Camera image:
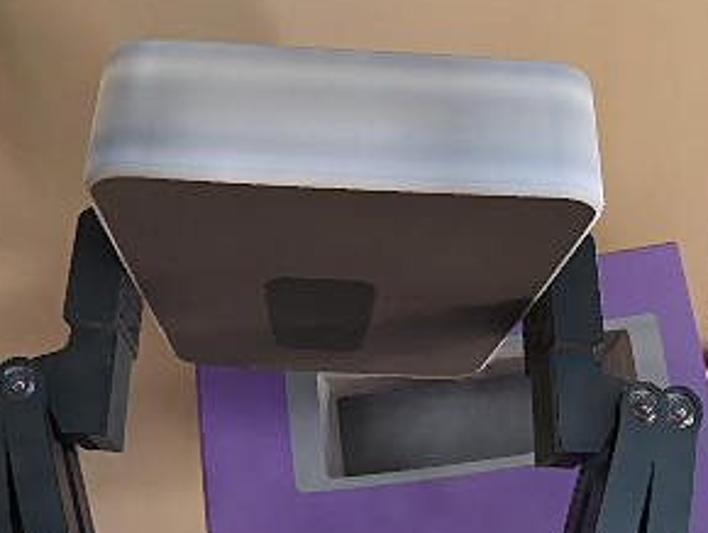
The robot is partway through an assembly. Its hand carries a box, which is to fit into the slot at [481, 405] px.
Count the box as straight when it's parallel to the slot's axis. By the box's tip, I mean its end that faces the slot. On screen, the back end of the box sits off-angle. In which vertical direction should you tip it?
Down

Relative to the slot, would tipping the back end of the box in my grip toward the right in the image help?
No

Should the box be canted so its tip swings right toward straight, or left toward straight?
Right

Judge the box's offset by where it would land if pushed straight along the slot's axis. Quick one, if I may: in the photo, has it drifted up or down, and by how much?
Up, 14.4 mm

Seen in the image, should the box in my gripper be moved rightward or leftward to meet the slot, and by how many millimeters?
Rightward, 29.9 mm

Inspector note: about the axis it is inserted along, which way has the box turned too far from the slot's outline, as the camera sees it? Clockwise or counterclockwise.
clockwise
